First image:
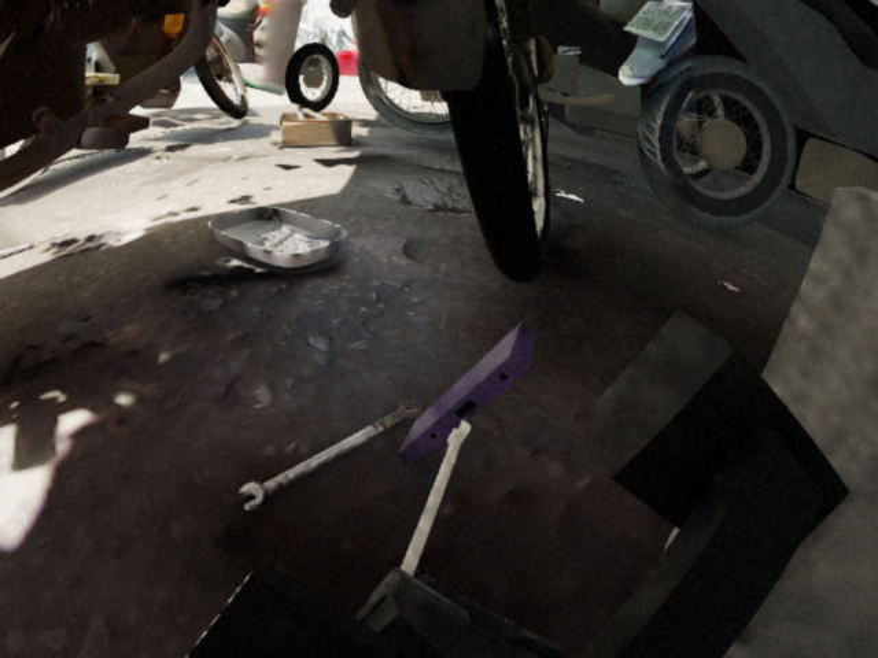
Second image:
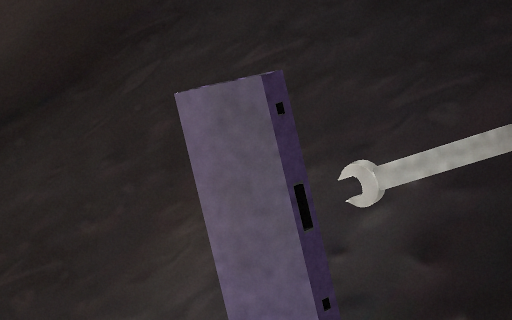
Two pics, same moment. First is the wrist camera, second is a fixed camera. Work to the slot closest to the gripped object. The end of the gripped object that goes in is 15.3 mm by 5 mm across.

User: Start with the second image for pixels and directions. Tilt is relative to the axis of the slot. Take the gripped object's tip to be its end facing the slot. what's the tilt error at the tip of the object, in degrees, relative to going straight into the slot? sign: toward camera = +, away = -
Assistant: -2°
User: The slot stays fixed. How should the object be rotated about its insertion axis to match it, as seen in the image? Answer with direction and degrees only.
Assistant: clockwise 4 degrees
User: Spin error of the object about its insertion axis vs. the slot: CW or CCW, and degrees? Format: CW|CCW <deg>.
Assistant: CCW 4
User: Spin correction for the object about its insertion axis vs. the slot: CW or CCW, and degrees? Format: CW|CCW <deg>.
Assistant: CW 4
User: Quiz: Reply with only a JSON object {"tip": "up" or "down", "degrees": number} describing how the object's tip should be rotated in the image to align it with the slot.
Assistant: {"tip": "up", "degrees": 7}
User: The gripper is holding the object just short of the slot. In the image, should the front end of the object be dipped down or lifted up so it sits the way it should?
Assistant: up
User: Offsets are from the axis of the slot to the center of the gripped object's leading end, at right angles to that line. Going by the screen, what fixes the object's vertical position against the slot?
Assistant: Bring it lower
